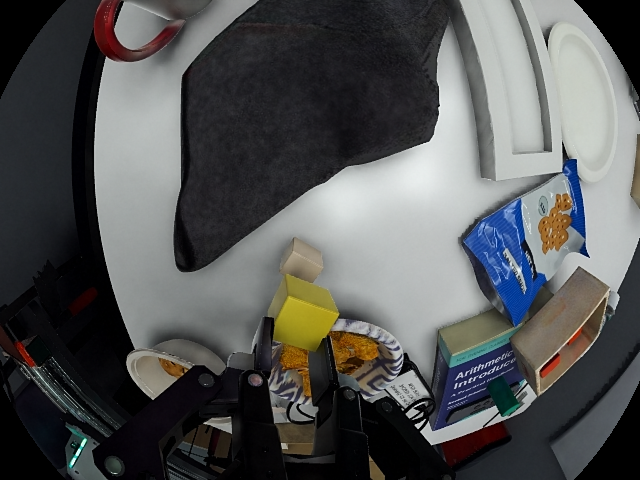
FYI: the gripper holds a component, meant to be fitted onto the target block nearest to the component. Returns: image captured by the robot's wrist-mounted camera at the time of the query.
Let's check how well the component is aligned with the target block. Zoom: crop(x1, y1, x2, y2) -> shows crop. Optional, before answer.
crop(240, 220, 380, 360)
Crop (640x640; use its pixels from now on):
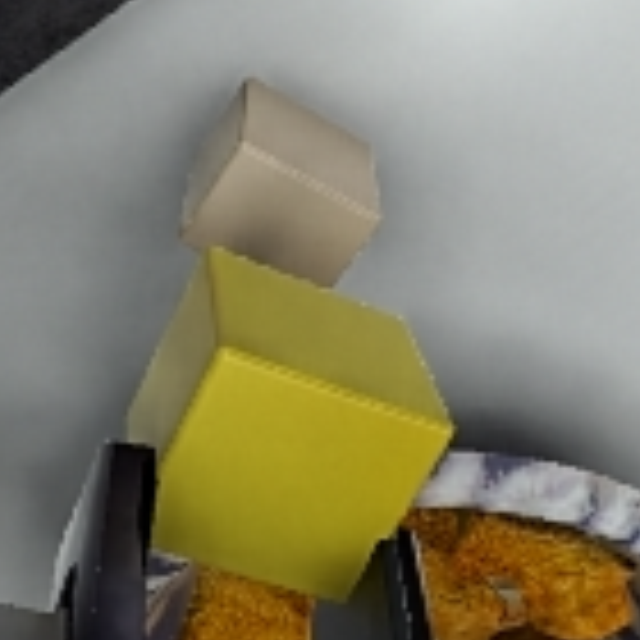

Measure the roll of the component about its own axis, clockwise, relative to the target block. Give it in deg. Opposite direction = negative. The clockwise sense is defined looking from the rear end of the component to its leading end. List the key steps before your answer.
Across its leading end, its midline runs from (164, 331) to (360, 402)
Matched to the target block, that would run from (168, 322) to (355, 410)
So it's rolled about 6° anticlockwise
=> -6

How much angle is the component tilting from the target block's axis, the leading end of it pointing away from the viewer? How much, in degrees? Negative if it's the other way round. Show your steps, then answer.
If it were straight, the component would be seen about 37° from end-on
It's seen about 30° from end-on
Its rear end leans 37 - 30 = 7° toward the viewer, so its leading end points away from the viewer
=> 7

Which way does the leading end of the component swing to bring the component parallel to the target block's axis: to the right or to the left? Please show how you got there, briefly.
Leading end at (264, 368)
20 mm back along its center line: (275, 448)
If it were straight, that would be at (255, 464)
The difference has a component of 17.9 px to the right
At about 8.22 px/mm, that's 17.9 / 8.22 = 2.2 mm
Its rear end leans asin(2.2 / 20) = 6° that way, so its leading end points to the left
=> right

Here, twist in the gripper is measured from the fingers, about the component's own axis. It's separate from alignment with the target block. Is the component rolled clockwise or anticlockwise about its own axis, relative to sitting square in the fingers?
clockwise

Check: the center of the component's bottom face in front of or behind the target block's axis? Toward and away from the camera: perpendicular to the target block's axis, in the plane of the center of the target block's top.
behind

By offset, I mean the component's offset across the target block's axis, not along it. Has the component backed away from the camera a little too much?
Yes

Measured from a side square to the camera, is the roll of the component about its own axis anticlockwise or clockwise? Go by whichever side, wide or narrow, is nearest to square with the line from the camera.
clockwise

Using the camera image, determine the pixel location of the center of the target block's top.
(278, 232)

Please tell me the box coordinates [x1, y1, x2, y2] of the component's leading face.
[125, 240, 407, 480]

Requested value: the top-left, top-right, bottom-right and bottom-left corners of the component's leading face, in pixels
(206, 240), (407, 318), (317, 480), (125, 415)

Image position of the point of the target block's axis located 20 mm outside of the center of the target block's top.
(272, 298)

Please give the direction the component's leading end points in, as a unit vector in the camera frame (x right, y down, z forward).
[-0.14, -0.26, 0.95]

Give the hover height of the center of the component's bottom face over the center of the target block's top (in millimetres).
34.6

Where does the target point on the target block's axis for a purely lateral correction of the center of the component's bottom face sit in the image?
(266, 355)

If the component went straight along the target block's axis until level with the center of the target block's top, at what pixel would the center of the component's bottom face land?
(276, 243)
